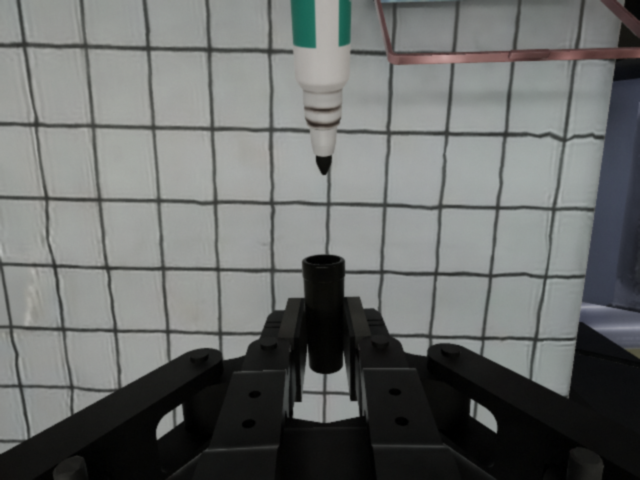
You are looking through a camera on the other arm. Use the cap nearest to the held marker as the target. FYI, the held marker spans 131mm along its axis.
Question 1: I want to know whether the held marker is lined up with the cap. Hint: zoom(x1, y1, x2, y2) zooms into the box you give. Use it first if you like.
zoom(230, 50, 480, 300)
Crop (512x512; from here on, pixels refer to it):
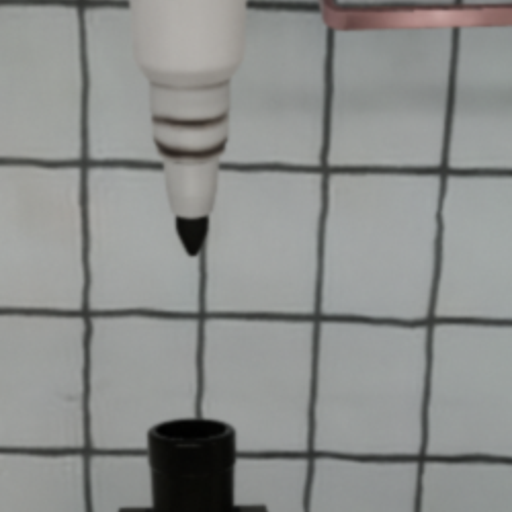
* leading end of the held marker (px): (192, 254)
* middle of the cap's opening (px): (191, 429)
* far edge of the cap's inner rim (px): (191, 419)
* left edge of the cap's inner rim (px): (155, 429)
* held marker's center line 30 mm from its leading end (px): (189, 67)
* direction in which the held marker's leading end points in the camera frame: [0.02, 0.80, 0.59]
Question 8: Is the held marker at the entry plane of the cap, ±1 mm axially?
no
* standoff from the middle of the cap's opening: 32 mm
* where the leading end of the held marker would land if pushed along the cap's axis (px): (196, 436)
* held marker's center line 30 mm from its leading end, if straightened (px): (188, 63)
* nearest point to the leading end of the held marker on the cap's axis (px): (186, 253)
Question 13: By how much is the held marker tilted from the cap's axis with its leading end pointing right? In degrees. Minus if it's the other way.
-0.2
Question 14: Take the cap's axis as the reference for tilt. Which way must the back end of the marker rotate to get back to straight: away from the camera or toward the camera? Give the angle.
Away from the camera, 23.4°
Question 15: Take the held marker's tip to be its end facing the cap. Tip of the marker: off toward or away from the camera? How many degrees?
Away, 23.4°
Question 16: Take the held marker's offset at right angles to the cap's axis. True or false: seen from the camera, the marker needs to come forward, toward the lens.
False
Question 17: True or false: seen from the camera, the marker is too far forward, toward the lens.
True
